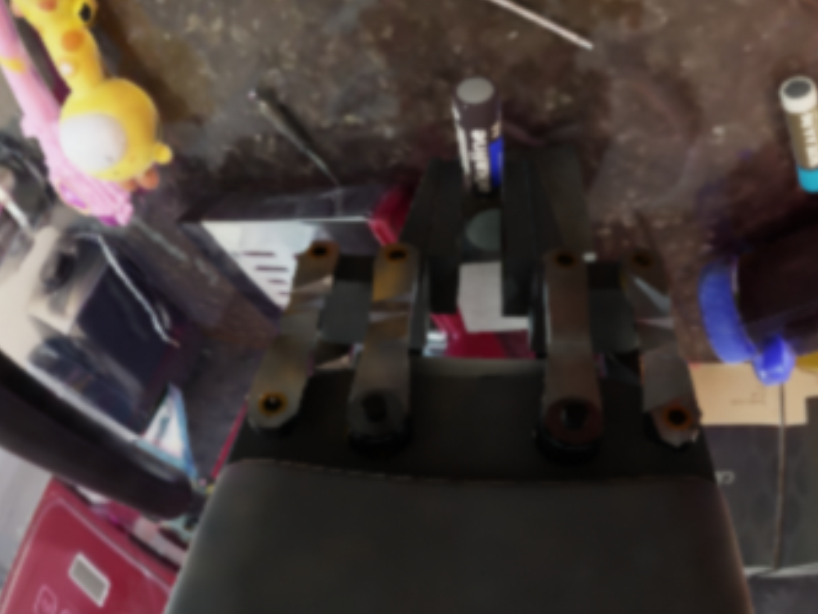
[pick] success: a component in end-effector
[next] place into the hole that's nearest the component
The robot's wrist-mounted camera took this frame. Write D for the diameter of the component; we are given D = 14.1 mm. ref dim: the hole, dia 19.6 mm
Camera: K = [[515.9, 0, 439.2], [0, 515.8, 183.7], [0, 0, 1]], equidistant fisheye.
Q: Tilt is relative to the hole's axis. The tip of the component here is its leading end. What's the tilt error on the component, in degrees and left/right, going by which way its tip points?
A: 3° left
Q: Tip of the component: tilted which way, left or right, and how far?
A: 3° to the left
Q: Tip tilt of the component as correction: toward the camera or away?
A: As correction, the tip should be tilted 11° toward the camera.
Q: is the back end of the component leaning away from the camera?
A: no
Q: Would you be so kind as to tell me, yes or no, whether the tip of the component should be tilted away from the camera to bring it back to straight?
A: No
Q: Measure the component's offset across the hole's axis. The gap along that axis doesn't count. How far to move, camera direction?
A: 12 mm toward the camera.
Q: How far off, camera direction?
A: 12 mm too far from the camera.
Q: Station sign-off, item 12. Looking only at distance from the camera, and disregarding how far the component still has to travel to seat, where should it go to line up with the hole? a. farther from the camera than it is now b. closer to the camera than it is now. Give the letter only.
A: b
